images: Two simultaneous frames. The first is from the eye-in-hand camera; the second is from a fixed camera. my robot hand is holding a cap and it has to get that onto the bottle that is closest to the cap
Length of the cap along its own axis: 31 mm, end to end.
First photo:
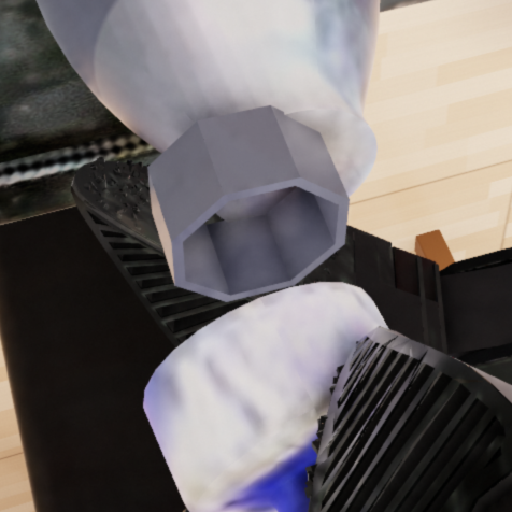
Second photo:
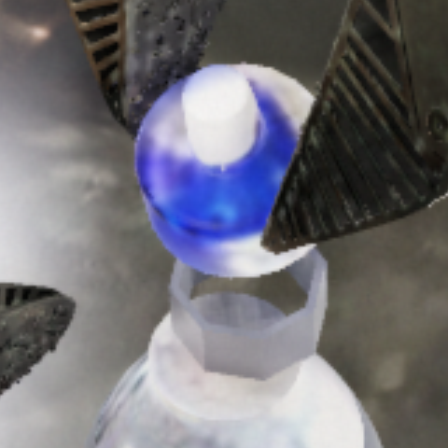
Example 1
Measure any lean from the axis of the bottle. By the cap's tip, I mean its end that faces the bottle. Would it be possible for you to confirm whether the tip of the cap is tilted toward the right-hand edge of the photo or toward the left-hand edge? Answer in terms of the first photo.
It is tilted toward the left-hand edge.
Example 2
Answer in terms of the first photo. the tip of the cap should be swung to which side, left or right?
right
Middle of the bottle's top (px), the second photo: [247, 274]
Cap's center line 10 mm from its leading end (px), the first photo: [294, 425]
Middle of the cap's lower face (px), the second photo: [244, 193]
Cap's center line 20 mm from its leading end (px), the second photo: [226, 128]
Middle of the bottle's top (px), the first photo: [262, 243]
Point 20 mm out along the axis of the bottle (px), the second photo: [244, 200]
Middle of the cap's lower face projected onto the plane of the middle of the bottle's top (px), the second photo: [246, 248]
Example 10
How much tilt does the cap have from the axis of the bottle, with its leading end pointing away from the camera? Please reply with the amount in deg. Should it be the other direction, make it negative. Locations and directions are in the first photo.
-6
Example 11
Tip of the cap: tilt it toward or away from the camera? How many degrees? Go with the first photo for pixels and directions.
Away, 6°
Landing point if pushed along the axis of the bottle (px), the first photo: [225, 257]
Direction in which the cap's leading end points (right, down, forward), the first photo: [-0.43, -0.78, 0.46]
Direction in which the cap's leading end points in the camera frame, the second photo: [0.11, 0.47, 0.88]
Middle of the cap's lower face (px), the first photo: [259, 353]
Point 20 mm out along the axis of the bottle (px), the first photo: [311, 375]
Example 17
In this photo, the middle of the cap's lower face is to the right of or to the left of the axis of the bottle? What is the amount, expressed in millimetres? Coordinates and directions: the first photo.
Left, 5.0 mm
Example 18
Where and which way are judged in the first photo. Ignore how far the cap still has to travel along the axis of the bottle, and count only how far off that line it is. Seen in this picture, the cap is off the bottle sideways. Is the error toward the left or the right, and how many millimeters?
Toward the left, 5.0 mm
